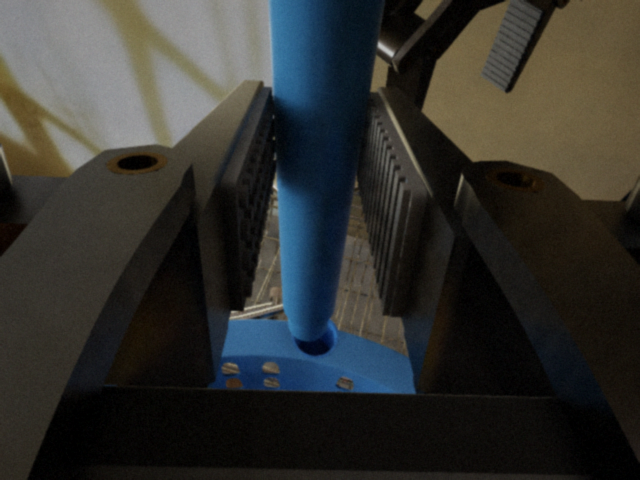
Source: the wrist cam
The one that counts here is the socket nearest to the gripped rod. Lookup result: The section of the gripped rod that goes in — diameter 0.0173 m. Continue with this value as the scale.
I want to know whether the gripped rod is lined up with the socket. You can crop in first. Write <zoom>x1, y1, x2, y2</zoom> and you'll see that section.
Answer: <zoom>230, 260, 370, 400</zoom>
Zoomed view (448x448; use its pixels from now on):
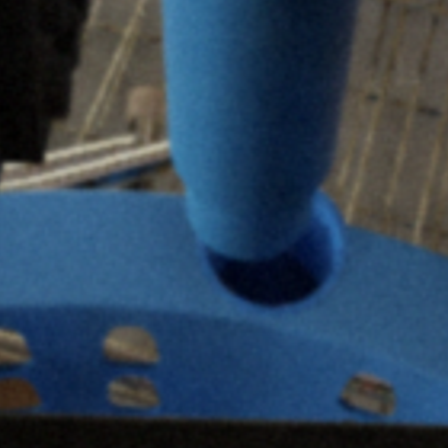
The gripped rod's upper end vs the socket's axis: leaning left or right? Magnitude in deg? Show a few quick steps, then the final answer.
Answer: Lower end at [249, 203]
30 mm back along its center line: [255, 93]
If it were straight, that would be at [257, 96]
The difference has a component of 2.3 px left
At about 8.36 px/mm, that's 2.3 / 8.36 = 0.3 mm
Its upper end leans asin(0.3 / 30) = 1° that way, so its lower end points right
Answer: Left, 1°
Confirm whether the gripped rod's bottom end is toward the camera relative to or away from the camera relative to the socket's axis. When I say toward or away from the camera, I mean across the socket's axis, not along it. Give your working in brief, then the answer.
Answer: Lower end at [249, 203], socket at [273, 241]
Gap along the axis ≈ 16.2 mm
Pushed straight in, it lands at [245, 250]
Its miss has a component of 12.0 px toward the camera
Scale that way ≈ 6.42 px/mm
Offset = 12.0 / 6.42 = 1.9 mm
Answer: Toward
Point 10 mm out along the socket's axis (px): [276, 213]
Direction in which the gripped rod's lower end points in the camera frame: [-0.05, 0.60, 0.80]
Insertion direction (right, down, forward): [-0.06, 0.58, 0.81]
